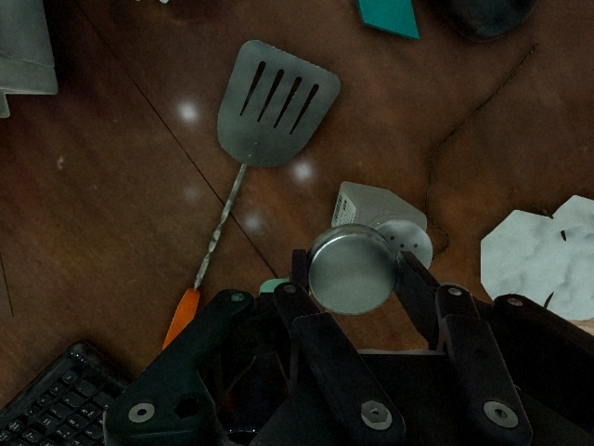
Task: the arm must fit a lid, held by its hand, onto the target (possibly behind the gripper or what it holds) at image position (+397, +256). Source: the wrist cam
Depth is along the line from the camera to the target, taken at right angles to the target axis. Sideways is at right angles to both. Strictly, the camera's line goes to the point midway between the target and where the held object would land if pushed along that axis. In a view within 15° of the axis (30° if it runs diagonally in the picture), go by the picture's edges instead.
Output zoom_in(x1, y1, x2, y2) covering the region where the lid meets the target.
zoom_in(210, 120, 470, 380)
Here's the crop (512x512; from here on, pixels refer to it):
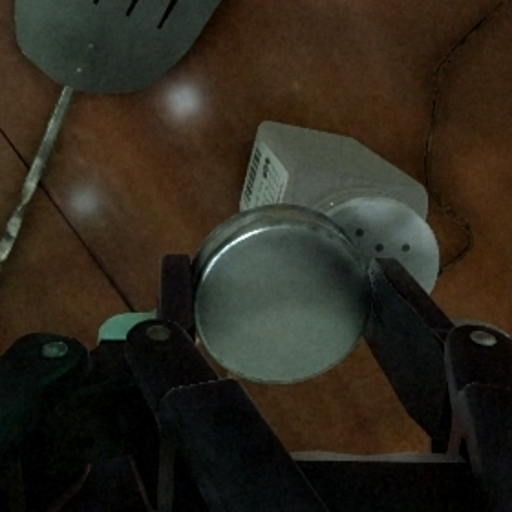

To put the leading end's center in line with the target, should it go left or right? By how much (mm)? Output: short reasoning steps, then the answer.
Leading end at (275, 287), target at (369, 269)
Gap along the axis ≈ 14.6 mm
Pushed straight on, it lands at (267, 265)
Its miss has a component of 86.8 px left
Scale that way ≈ 3.69 px/mm
Offset = 86.8 / 3.69 = 23.5 mm
Final answer: 23.5 mm right

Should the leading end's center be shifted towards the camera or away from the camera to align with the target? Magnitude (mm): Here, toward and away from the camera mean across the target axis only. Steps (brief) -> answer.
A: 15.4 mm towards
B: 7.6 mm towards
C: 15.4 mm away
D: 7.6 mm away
Leading end at (275, 287), target at (369, 269)
Gap along the axis ≈ 14.6 mm
Pushed straight on, it lands at (267, 265)
Its miss has a component of 51.6 px towards the camera
Scale that way ≈ 3.36 px/mm
Offset = 51.6 / 3.36 = 15.4 mm
Final answer: C

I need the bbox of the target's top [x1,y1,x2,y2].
[298, 201, 439, 333]

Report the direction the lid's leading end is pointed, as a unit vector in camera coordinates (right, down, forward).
[-0.01, -0.31, 0.95]
